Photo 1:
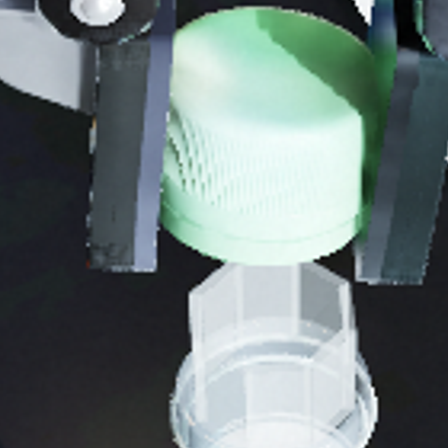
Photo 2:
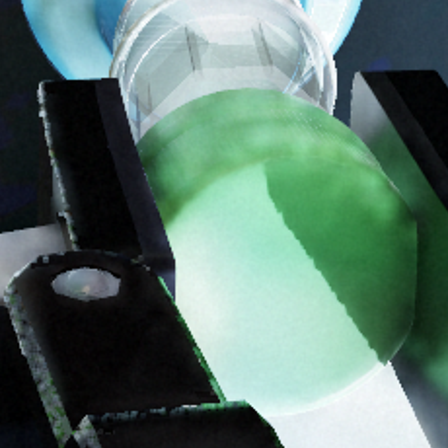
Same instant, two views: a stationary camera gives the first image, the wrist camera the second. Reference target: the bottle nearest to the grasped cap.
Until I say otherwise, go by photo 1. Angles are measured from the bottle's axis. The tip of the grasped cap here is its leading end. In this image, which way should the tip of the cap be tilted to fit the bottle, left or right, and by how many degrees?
Right, 5 degrees
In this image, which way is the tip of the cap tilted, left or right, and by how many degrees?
Left, 5 degrees
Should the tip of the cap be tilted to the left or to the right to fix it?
The tip should be tilted to the right.
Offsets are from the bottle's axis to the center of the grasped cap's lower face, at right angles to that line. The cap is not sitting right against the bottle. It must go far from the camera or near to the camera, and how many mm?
Near to the camera, by 1.6 mm.
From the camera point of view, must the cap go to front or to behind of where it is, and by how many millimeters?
To front, 1.6 mm
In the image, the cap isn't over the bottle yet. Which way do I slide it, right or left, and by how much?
Right, 1.3 mm
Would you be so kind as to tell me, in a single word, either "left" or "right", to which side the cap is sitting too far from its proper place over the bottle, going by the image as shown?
left
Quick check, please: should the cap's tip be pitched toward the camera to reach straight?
No
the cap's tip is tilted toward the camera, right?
yes
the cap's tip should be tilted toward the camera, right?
no
